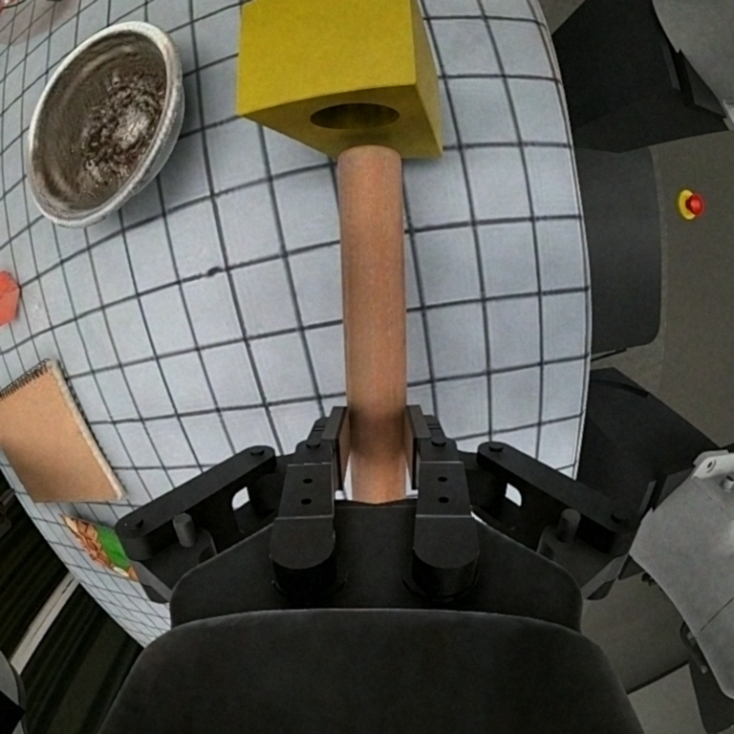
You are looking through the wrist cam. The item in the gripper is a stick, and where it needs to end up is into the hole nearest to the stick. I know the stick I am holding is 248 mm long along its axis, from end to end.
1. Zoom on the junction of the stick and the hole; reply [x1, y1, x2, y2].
[220, 0, 600, 380]
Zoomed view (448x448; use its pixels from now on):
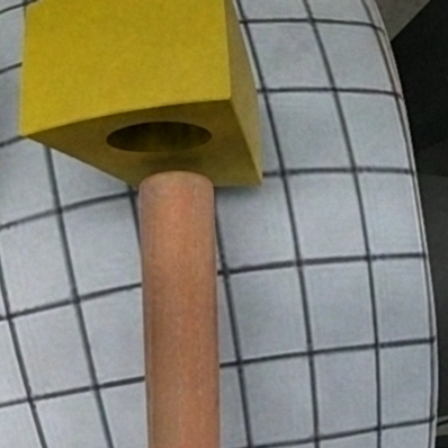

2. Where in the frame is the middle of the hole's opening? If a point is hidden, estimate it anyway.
(158, 138)

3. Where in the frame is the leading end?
(175, 180)

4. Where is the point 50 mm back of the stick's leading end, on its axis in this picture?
(179, 309)

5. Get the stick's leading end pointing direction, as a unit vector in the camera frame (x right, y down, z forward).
[-0.03, -0.98, -0.22]

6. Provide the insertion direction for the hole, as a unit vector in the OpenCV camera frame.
[-0.03, -0.94, -0.35]

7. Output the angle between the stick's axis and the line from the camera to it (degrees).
68°

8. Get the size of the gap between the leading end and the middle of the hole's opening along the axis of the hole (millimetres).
8.1 mm

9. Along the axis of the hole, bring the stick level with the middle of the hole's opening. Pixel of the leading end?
(174, 160)

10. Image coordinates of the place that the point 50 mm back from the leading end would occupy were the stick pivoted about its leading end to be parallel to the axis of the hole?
(178, 309)

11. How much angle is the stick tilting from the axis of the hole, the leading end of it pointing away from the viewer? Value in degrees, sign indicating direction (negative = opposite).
8

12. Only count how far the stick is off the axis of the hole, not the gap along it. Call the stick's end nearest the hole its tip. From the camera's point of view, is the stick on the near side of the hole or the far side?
The far side.

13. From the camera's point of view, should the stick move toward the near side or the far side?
Toward the near side.

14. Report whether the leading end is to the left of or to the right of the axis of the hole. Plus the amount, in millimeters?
right, 5.2 mm

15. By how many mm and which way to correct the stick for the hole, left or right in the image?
5.2 mm left
